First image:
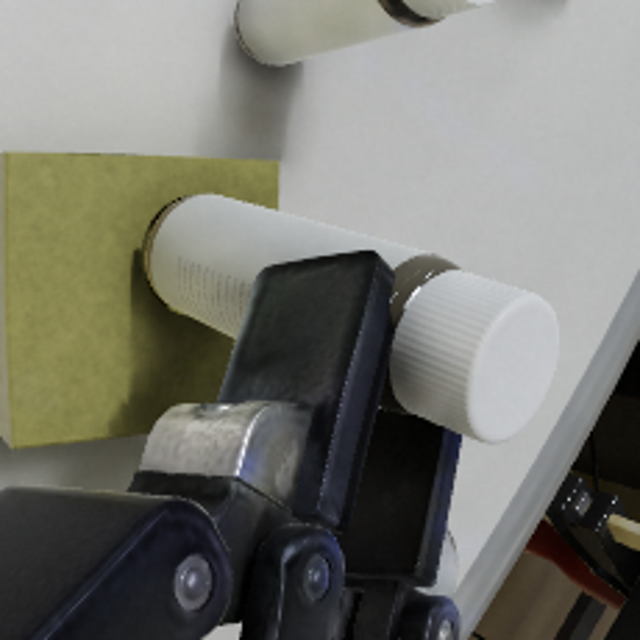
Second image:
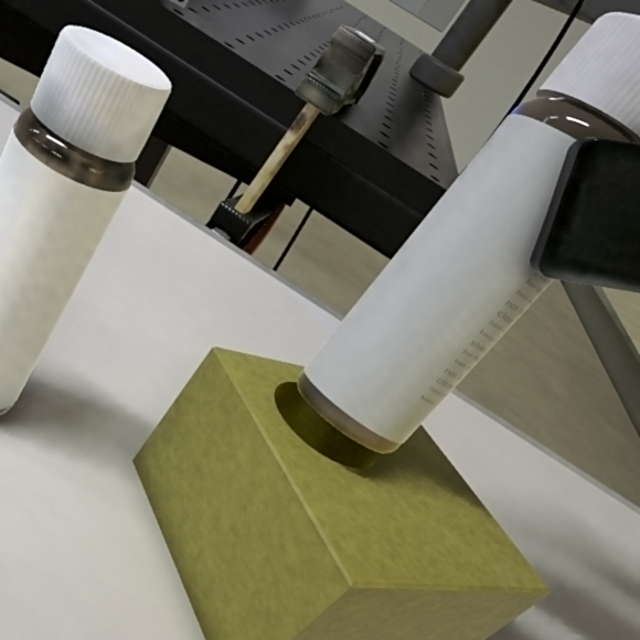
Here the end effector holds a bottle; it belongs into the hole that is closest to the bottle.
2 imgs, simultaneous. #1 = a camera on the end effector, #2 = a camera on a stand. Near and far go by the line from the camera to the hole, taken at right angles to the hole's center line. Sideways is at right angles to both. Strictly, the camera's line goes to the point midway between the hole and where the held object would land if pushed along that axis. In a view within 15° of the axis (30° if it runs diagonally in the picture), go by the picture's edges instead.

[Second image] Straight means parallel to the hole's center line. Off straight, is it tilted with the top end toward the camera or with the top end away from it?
Top away
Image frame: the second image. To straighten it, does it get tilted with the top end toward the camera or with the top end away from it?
Top toward
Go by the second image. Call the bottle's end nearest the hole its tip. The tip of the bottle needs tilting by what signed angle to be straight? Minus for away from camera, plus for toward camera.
-13°
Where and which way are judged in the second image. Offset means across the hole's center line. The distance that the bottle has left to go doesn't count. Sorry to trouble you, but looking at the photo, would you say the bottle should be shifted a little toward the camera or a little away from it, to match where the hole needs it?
away
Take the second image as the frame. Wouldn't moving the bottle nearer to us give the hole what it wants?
No
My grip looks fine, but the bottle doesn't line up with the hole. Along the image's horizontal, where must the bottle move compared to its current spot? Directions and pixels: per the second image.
To the left of it.
